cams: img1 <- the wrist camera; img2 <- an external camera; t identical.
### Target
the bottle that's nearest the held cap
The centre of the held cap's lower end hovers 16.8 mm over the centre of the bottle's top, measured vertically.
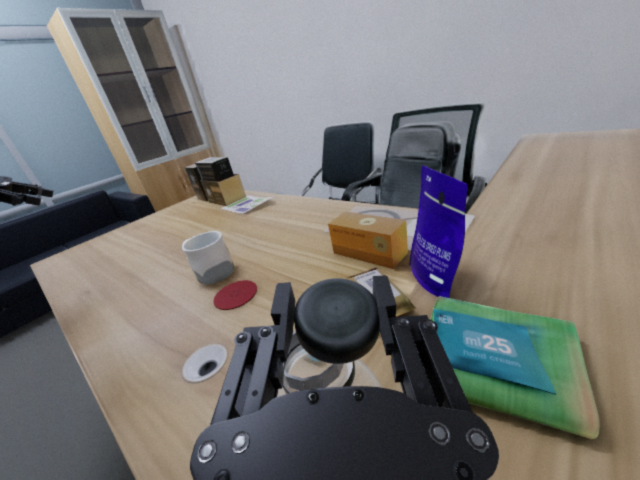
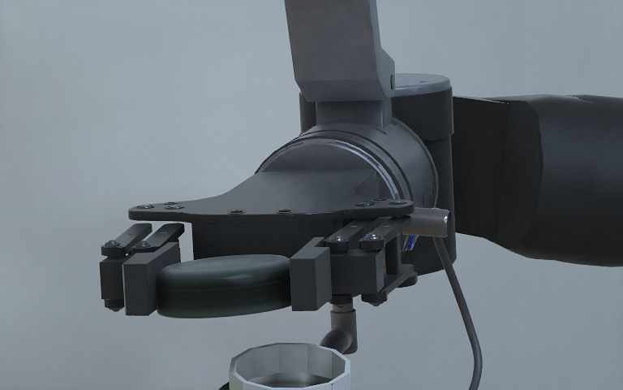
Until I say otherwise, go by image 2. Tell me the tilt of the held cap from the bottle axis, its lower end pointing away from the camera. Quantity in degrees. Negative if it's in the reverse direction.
-13.7

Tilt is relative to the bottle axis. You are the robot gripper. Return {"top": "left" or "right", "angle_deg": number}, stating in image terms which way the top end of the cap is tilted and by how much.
{"top": "left", "angle_deg": 4.4}

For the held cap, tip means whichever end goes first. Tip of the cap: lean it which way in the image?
Left

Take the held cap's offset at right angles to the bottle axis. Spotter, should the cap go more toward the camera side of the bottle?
Yes

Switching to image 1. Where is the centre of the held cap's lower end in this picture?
(337, 323)

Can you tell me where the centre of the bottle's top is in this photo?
(308, 350)

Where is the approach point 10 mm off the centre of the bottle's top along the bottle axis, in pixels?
(304, 336)

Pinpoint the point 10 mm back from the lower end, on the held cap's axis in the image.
(336, 311)

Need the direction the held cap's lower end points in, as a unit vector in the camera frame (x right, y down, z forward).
[0.07, 0.75, 0.65]

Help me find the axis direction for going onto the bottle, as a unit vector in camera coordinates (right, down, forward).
[0.19, 0.86, 0.47]

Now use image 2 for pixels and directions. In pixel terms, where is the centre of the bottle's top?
(290, 365)

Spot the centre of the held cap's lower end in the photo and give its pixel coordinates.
(228, 307)

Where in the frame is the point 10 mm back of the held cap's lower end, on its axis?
(225, 272)

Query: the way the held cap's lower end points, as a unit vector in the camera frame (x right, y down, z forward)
[0.09, 0.99, 0.09]

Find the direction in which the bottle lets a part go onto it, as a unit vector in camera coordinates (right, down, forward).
[0.00, 0.95, 0.32]

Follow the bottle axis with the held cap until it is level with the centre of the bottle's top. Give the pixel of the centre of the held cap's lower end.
(229, 360)

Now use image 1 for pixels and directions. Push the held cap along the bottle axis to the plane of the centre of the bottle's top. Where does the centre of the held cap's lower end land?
(342, 346)

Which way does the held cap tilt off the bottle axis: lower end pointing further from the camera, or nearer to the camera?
further

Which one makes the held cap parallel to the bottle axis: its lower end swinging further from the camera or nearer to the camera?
nearer

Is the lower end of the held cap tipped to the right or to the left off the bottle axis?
left

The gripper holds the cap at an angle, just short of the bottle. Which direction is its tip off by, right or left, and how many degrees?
Left, 4.4 degrees
